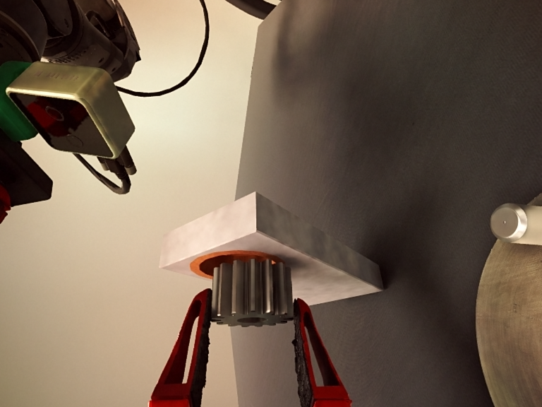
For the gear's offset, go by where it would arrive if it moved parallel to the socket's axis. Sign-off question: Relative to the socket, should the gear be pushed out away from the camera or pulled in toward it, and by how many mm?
Out away from the camera, 6 mm
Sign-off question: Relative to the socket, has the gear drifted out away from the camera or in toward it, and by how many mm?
In toward the camera, 6 mm
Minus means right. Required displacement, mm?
8 mm
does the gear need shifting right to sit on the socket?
no
